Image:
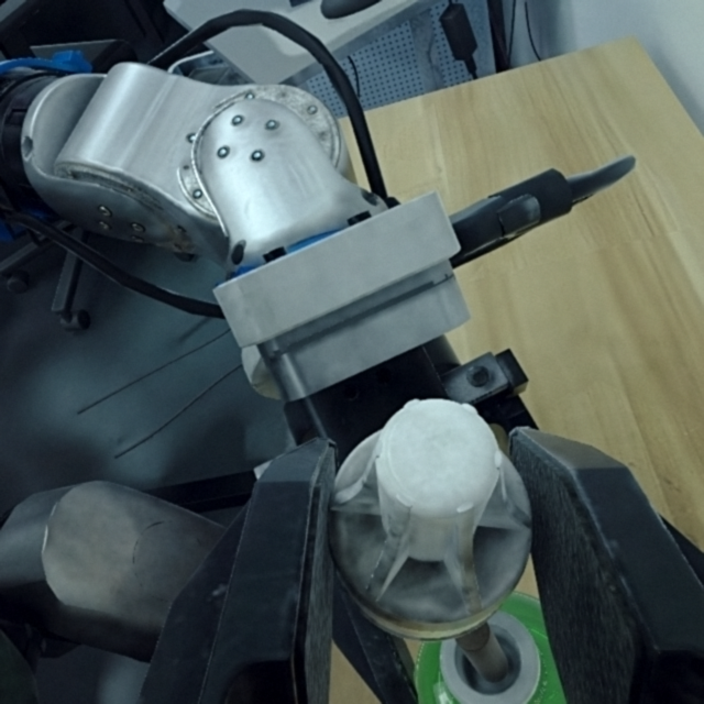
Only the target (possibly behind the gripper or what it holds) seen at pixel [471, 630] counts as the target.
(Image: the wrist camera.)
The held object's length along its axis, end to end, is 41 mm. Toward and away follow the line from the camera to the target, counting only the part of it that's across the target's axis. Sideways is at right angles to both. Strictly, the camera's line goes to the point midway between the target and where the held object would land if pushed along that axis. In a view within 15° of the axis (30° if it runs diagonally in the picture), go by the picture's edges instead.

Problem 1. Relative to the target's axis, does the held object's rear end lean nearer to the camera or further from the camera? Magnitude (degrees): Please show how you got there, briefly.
Leading end at [424, 540]
30 mm back along its center line: [433, 484]
If it were straight, that would be at [371, 446]
The difference has a component of 58.6 px nearer to the camera
At about 7.78 px/mm, that's 58.6 / 7.78 = 7.5 mm
Its rear end leans asin(7.5 / 30) = 14° that way, so its leading end points further from the camera
Final answer: Nearer, 14°

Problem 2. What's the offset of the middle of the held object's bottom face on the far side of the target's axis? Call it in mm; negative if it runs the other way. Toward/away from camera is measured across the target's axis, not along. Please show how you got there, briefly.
Leading end at [424, 540], target at [471, 630]
Gap along the axis ≈ 34.3 mm
Pushed straight on, it lands at [460, 606]
Its miss has a component of 26.6 px further from the camera
Scale that way ≈ 5.53 px/mm
Offset = 26.6 / 5.53 = 4.8 mm
Final answer: 4.8
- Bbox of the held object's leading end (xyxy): [332, 452, 518, 642]
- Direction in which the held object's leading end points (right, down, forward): [0.07, 0.47, 0.88]
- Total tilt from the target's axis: 16°
